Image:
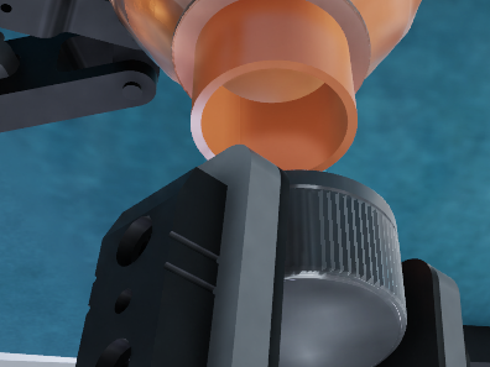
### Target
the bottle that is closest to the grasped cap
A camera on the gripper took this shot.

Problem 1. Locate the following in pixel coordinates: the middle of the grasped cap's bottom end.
(294, 235)
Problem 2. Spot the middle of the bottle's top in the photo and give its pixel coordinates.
(275, 125)
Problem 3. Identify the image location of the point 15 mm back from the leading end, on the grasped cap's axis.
(297, 324)
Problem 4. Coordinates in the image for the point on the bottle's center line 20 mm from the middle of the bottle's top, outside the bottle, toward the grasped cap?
(278, 224)
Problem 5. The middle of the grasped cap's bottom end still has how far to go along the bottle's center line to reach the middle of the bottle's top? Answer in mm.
15 mm
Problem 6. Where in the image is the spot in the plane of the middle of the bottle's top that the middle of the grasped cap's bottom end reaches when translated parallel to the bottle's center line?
(291, 165)
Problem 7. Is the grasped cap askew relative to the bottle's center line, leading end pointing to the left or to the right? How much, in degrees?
Right, 1 deg
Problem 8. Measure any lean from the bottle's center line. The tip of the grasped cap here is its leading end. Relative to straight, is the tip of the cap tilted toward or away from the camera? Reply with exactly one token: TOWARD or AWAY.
TOWARD
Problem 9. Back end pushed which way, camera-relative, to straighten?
Toward the camera.
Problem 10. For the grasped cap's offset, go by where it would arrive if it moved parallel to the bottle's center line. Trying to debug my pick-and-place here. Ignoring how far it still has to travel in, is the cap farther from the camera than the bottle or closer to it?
Farther
